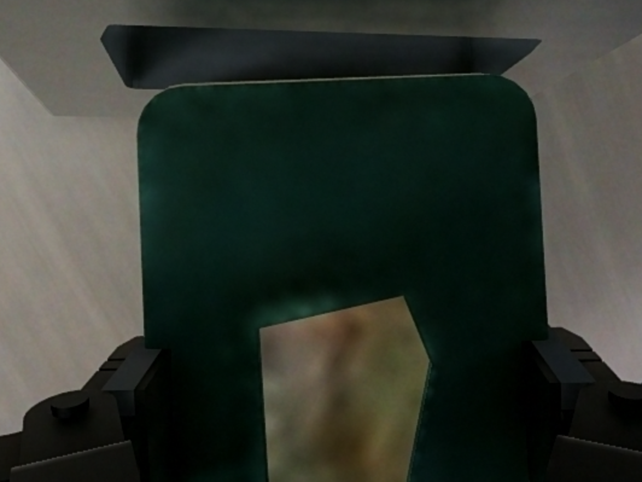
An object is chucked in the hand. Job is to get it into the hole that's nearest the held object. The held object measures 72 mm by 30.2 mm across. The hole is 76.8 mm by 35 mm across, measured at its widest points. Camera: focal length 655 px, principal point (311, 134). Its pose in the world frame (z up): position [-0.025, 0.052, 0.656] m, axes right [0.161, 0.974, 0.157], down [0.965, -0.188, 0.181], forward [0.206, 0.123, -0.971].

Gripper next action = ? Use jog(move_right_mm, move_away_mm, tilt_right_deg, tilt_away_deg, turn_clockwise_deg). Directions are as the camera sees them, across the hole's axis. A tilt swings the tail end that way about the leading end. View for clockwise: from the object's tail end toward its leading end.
jog(-2.3, -3.5, 0, -10, 13)

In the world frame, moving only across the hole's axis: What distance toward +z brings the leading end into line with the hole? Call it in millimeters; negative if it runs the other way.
2.8

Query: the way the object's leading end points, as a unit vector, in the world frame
[-0.96, 0.15, -0.24]

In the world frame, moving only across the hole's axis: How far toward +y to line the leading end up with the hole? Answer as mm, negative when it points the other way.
-2.6

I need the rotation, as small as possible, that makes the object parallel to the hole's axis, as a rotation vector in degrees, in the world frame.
[-1, -9, -2]

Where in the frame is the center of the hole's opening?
(318, 66)

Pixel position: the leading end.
(330, 83)

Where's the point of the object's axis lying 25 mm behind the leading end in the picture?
(336, 212)

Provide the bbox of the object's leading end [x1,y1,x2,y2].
[161, 67, 494, 97]

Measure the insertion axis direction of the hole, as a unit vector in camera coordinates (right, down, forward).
[-0.03, -0.98, 0.22]

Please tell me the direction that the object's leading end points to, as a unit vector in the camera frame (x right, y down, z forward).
[-0.04, -1.00, 0.05]

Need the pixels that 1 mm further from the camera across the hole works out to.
1.7

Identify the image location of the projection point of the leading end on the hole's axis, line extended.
(318, 77)

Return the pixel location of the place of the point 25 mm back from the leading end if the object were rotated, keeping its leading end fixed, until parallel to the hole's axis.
(335, 211)

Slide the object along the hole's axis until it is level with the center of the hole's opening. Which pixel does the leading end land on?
(330, 71)
